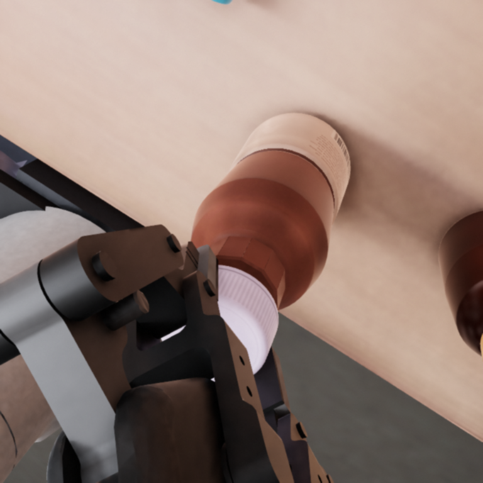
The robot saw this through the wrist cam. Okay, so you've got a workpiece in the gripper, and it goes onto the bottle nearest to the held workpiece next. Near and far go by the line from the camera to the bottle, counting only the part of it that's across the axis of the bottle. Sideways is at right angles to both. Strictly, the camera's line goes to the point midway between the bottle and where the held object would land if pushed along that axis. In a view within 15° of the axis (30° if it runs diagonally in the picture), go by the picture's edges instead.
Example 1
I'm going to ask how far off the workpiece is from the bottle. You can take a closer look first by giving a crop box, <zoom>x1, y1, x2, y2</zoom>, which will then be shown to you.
<zoom>150, 200, 320, 370</zoom>
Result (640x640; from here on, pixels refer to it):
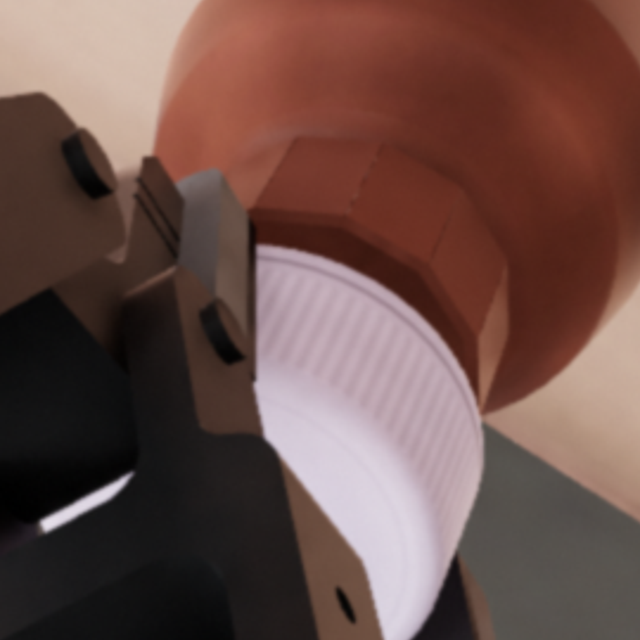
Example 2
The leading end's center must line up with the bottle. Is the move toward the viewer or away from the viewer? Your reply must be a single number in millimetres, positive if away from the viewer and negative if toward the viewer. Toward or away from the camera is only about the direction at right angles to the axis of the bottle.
-5.7
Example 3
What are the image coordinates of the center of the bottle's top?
(309, 360)
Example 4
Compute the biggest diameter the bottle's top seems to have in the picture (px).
352 px
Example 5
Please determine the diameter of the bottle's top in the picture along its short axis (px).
276 px
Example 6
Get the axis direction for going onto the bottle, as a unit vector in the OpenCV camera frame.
[0.26, -0.46, 0.85]
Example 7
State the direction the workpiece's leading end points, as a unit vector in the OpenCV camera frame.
[0.26, -0.48, 0.84]
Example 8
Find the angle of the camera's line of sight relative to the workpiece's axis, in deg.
41°
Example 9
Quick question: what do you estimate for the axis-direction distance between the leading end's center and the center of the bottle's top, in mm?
2.1 mm
